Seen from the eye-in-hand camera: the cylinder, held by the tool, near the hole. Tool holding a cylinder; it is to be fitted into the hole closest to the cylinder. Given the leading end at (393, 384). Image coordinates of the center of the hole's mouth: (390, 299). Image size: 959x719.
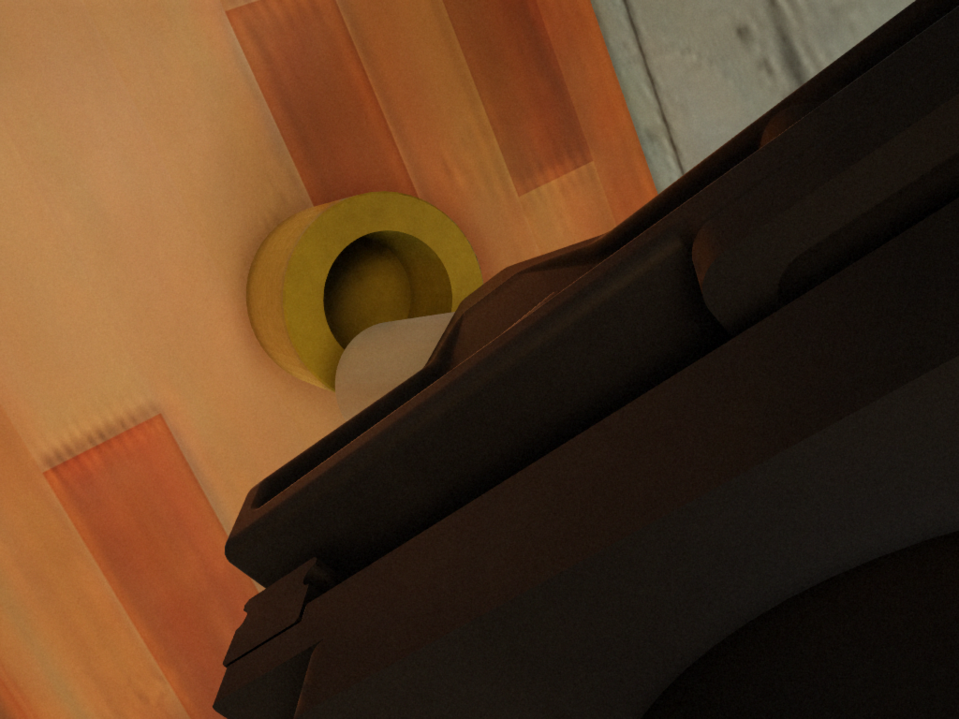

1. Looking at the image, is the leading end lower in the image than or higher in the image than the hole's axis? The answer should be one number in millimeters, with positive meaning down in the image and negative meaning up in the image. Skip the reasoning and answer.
19

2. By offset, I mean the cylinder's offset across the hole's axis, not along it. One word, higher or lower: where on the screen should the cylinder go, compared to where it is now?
higher

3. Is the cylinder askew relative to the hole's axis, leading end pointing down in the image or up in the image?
Down

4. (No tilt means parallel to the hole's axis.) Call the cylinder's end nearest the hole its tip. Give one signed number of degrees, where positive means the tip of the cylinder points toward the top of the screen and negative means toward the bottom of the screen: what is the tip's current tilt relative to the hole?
-7
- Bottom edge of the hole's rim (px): (377, 366)
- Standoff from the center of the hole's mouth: 4 mm
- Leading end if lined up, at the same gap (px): (396, 300)
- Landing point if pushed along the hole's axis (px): (387, 382)
